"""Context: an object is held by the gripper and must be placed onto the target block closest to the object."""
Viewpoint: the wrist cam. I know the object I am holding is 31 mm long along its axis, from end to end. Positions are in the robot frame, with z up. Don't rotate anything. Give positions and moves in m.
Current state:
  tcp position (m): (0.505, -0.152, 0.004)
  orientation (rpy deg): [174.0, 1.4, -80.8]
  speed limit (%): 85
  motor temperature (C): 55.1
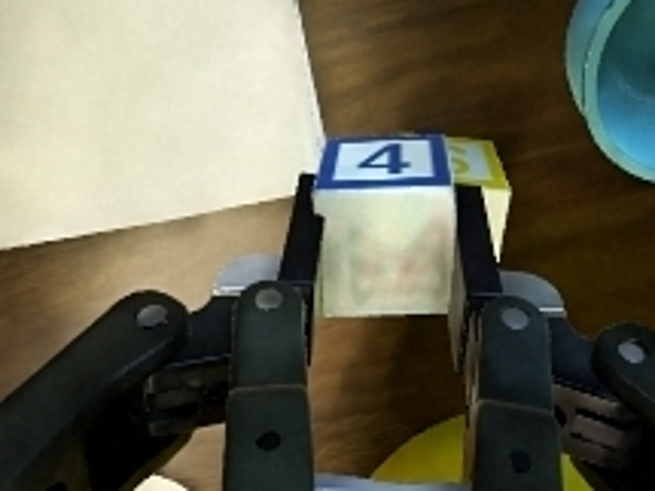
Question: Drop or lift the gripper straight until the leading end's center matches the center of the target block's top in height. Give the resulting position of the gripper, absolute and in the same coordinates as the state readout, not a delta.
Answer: (0.505, -0.152, 0.002)
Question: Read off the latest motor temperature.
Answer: 55.1 C
